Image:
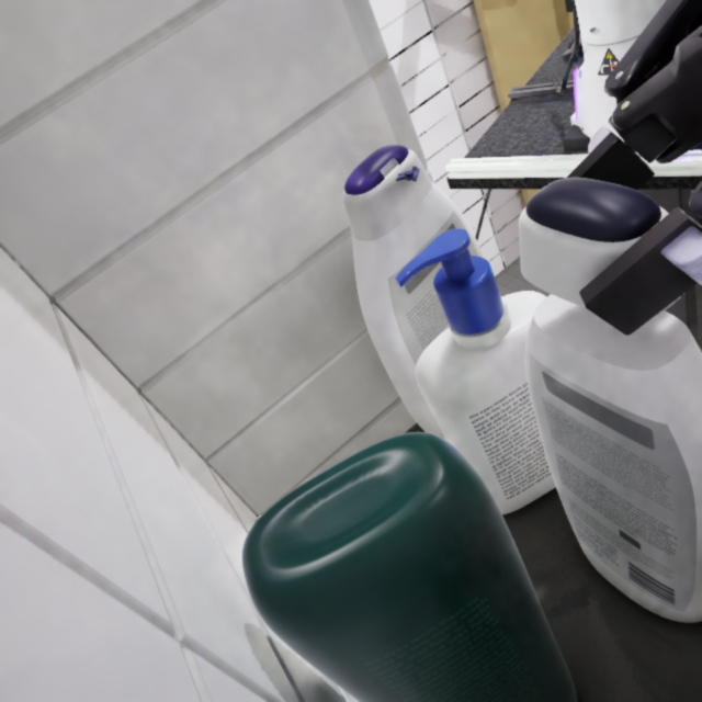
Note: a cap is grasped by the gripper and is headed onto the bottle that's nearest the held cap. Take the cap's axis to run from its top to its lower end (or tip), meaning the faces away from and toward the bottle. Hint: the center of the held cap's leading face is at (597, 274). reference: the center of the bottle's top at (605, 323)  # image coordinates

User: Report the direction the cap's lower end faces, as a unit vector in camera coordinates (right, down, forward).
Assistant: [0.35, 0.71, 0.61]
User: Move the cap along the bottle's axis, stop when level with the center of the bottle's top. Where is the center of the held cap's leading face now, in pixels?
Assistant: (606, 327)
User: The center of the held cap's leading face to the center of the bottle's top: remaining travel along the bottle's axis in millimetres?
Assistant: 26.4 mm
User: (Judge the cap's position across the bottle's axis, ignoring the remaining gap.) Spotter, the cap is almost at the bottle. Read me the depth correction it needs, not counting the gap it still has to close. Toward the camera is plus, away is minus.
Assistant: -2.0 mm
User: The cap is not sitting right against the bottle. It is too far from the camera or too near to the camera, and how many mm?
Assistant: Too near to the camera, by 2.0 mm.
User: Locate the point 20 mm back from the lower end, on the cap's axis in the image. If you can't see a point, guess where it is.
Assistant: (591, 227)
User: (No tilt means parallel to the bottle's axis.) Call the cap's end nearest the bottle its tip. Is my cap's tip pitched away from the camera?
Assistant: No.
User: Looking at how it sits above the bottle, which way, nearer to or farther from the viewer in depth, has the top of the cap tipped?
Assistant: Away from the viewer
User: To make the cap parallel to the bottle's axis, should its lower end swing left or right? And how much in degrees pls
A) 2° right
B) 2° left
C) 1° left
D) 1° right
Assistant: A
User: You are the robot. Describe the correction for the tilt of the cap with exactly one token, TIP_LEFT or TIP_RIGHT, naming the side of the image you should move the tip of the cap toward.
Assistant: TIP_RIGHT
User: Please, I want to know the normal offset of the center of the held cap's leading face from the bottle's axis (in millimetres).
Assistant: 2.0 mm
